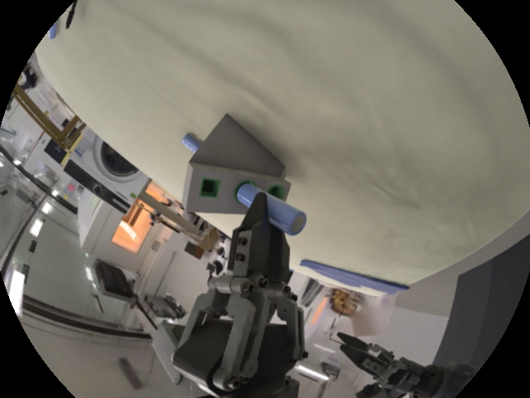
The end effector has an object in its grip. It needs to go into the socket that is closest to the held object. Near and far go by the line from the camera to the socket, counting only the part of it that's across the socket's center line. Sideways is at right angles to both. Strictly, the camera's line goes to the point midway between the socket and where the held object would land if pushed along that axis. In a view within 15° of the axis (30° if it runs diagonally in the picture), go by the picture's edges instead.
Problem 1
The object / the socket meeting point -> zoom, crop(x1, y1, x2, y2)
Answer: crop(180, 150, 280, 250)
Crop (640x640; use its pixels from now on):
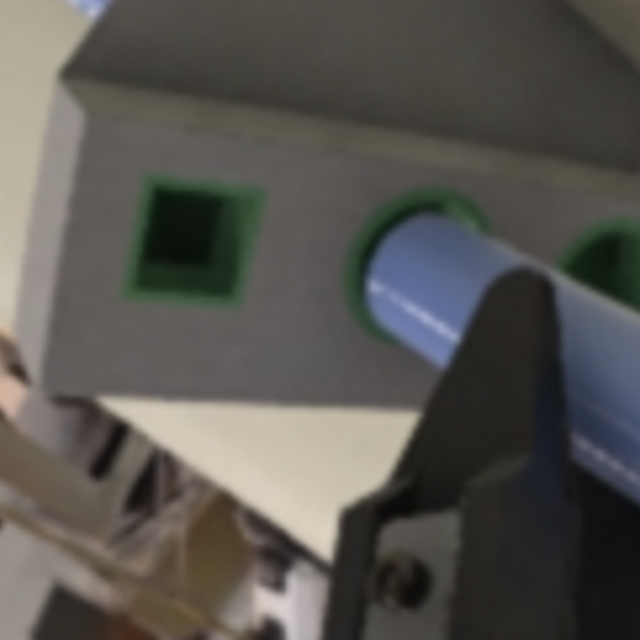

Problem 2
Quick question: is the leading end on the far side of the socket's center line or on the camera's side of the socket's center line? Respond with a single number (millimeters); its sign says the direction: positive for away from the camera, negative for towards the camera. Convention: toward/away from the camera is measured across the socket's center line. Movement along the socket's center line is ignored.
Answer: -4.4

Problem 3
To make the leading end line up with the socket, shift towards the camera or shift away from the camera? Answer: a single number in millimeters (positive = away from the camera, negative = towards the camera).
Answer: 4.4

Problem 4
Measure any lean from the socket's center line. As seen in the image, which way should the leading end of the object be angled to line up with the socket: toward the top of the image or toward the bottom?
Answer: top

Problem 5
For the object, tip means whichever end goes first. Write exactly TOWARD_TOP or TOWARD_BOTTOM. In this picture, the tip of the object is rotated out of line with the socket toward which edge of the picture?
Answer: TOWARD_BOTTOM

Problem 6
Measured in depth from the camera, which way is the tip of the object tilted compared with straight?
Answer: Toward the camera

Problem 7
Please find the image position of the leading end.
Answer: [418, 273]

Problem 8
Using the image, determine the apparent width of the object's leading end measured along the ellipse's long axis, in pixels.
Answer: 129

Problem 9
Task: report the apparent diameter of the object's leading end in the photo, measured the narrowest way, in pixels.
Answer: 101

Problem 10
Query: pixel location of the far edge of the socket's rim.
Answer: [465, 303]

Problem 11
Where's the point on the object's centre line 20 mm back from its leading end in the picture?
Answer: [501, 323]

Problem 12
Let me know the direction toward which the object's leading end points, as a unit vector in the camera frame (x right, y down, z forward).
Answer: [-0.60, -0.34, 0.72]

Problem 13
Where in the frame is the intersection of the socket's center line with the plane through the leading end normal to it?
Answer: [442, 284]
